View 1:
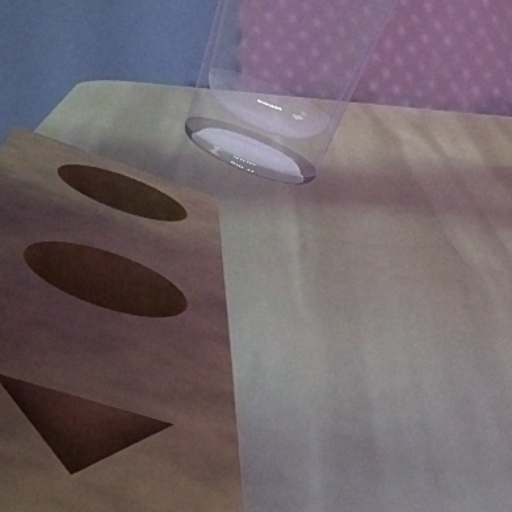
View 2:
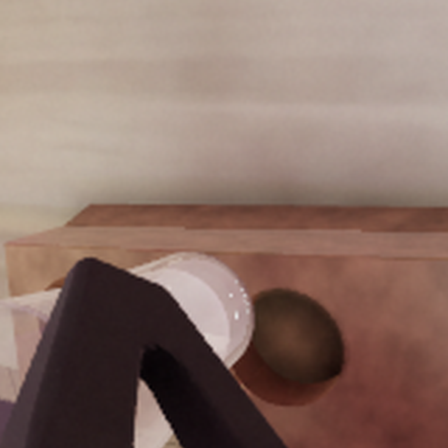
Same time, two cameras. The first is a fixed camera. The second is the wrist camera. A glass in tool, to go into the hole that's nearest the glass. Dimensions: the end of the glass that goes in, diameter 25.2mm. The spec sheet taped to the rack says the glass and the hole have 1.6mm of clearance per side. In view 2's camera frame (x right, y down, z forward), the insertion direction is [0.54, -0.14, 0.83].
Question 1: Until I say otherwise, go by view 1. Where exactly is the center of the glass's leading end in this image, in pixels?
(248, 157)

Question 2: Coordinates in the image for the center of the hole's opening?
(107, 278)

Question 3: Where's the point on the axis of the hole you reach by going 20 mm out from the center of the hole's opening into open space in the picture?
(143, 170)

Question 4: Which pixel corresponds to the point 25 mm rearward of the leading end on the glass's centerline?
(299, 18)

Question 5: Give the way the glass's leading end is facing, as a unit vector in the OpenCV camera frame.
[-0.39, 0.84, 0.37]

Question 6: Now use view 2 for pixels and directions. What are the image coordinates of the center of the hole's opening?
(283, 349)

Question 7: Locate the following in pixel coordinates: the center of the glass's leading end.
(198, 311)

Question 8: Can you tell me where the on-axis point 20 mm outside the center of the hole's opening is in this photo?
(249, 381)

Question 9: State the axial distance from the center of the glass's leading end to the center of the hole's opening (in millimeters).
27 mm

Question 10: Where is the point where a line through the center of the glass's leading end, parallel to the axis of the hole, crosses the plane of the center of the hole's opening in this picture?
(250, 277)

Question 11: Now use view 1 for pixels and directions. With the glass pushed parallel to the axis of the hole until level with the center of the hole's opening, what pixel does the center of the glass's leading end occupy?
(198, 293)

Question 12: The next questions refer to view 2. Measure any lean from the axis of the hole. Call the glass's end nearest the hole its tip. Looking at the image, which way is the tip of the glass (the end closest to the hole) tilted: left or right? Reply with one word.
left

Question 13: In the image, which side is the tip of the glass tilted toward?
Left

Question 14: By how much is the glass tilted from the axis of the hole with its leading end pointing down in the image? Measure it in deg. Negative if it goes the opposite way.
0

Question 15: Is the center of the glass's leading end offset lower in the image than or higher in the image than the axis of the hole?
higher

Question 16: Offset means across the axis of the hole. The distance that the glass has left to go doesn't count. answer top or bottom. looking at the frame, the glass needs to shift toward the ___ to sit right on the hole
bottom

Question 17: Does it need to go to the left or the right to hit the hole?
right

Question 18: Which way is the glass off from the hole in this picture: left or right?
left
